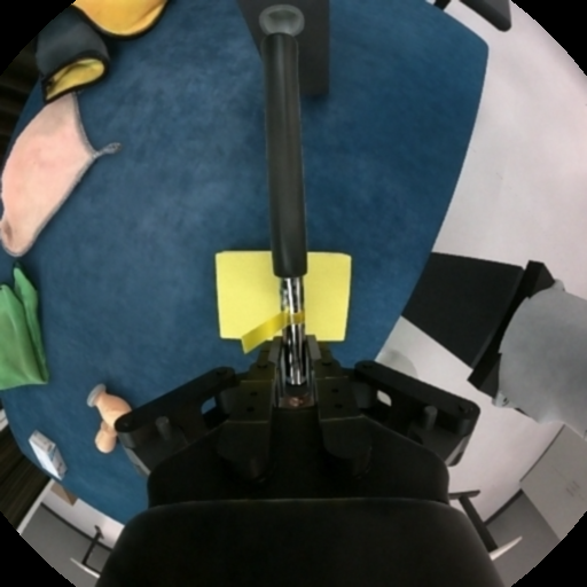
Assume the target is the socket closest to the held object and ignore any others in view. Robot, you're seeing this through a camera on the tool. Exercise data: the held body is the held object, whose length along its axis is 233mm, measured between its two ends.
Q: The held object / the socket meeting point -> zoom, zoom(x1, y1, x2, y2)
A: zoom(180, 0, 430, 250)
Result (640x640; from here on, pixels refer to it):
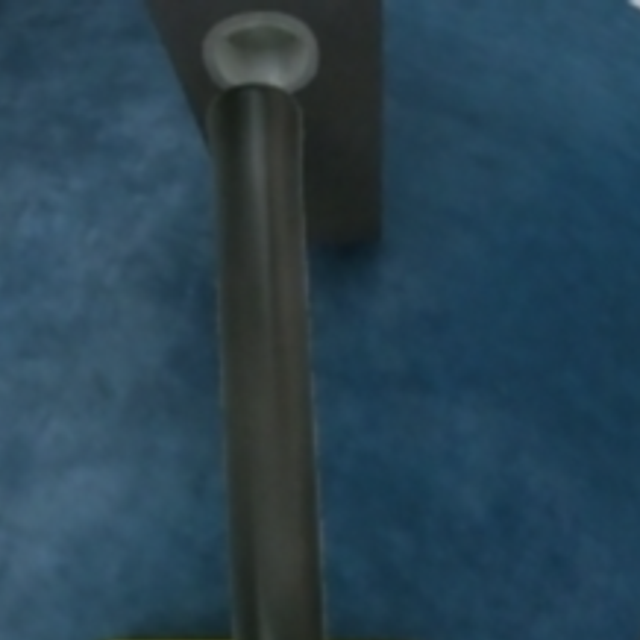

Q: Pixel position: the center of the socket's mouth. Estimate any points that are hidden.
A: (261, 57)

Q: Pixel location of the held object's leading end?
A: (254, 110)

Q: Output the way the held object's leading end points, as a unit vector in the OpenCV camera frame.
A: [-0.05, -0.95, -0.31]

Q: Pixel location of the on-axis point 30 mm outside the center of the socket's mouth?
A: (264, 141)

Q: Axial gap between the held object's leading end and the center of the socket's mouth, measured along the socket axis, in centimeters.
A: 1.94 cm

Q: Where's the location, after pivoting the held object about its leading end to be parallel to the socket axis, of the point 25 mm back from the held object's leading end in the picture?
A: (257, 191)

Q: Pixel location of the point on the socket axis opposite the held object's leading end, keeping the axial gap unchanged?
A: (263, 108)

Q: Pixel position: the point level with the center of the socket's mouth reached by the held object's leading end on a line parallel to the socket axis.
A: (252, 58)

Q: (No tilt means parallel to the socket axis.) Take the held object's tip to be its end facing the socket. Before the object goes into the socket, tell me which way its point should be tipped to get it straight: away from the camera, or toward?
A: Away

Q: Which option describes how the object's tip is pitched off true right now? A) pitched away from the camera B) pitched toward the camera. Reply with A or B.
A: B
